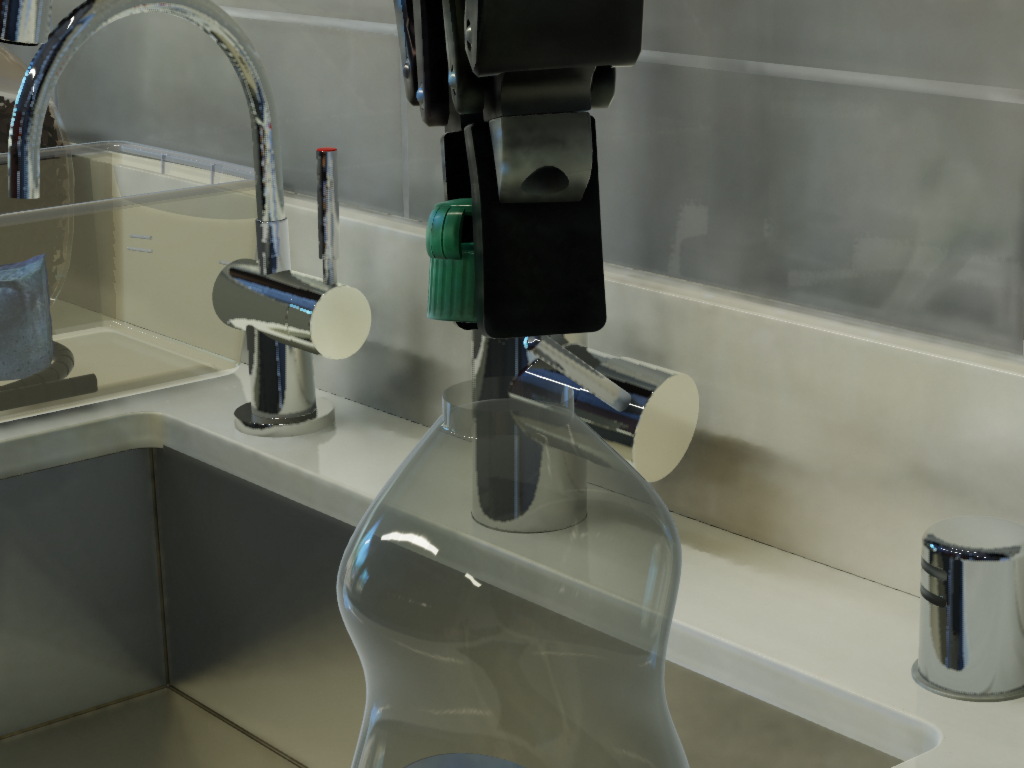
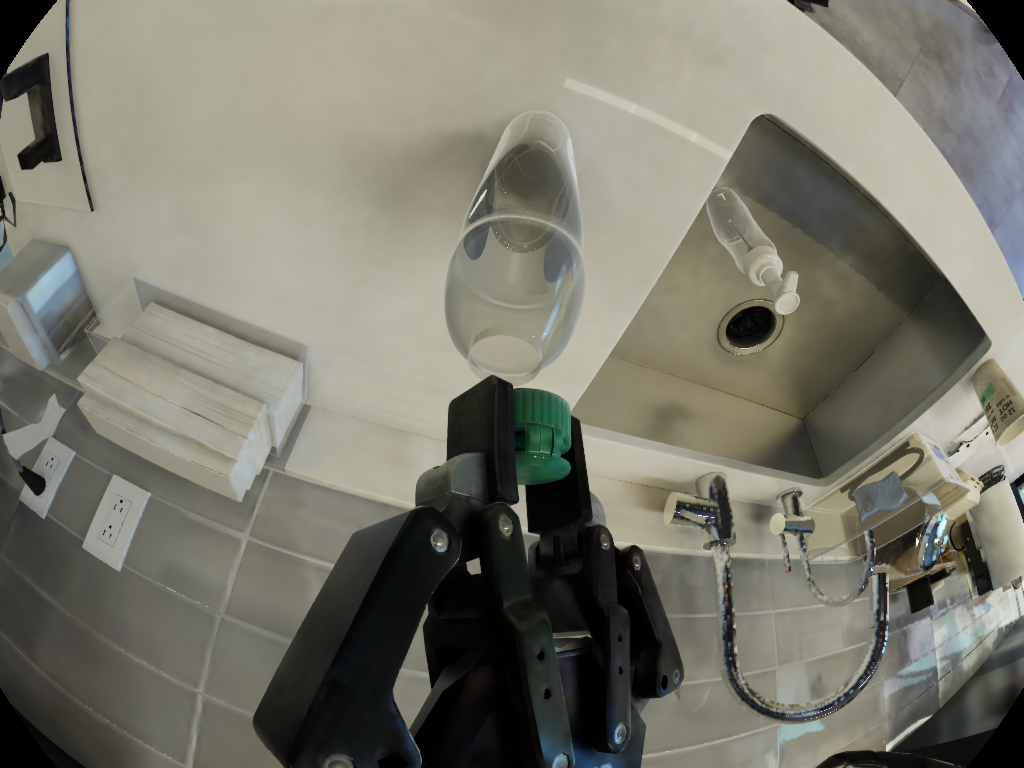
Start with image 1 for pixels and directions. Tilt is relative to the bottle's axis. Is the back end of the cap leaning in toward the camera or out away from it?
away

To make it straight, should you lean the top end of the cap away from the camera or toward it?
toward

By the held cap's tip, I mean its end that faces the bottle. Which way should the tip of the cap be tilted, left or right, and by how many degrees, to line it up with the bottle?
Right, 3.5 degrees

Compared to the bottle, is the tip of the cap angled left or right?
Left.

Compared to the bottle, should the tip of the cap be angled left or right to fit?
Right.

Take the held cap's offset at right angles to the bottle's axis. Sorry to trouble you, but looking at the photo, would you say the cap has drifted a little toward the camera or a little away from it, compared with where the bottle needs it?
away

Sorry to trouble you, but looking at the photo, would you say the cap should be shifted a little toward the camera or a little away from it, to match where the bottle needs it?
toward
